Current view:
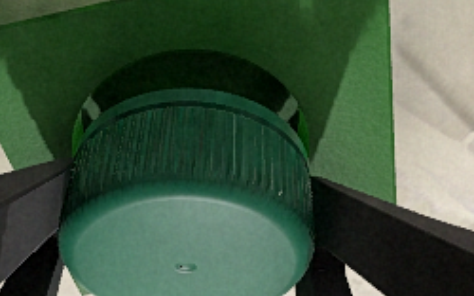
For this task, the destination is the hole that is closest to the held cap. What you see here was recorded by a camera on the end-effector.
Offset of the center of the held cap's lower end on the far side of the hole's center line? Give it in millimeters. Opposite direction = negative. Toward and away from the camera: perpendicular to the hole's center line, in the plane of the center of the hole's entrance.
0.7
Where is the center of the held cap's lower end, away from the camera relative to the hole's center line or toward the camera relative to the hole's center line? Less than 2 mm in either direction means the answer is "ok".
ok
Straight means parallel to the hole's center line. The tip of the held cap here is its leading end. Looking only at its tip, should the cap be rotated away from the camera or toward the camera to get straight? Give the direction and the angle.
Away from the camera, 11°
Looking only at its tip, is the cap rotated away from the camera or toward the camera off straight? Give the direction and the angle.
Toward the camera, 11°
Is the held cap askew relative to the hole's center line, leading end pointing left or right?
right
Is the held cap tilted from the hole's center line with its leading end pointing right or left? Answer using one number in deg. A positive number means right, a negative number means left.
3
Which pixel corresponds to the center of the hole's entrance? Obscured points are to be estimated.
(192, 157)
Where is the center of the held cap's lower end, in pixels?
(192, 177)
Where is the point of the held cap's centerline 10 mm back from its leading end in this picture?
(190, 221)
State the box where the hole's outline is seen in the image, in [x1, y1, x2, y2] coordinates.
[72, 49, 308, 242]
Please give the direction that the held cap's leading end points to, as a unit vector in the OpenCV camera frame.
[0.00, -0.71, 0.70]
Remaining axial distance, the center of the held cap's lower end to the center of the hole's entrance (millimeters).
5.4 mm
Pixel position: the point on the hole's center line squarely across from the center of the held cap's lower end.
(192, 174)
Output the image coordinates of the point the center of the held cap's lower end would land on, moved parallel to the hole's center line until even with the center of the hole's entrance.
(192, 160)
